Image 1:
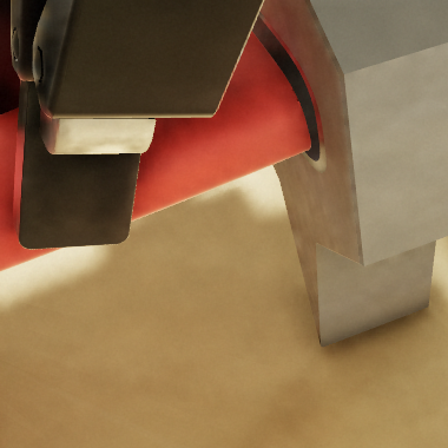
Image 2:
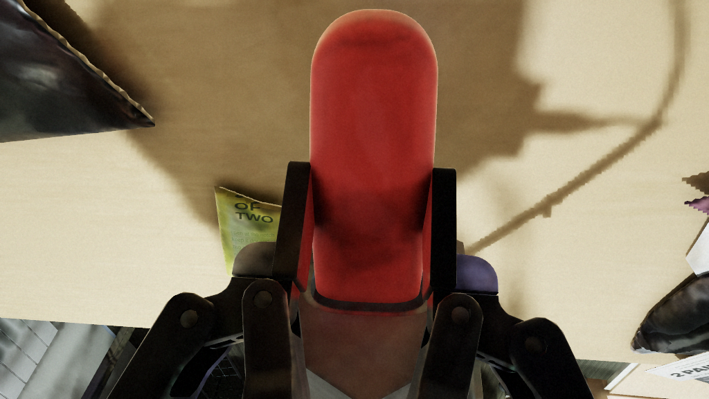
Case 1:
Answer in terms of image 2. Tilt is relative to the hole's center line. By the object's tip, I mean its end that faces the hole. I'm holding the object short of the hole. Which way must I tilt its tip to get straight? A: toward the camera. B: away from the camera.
B
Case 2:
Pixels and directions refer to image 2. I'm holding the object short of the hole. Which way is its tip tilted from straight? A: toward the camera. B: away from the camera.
A
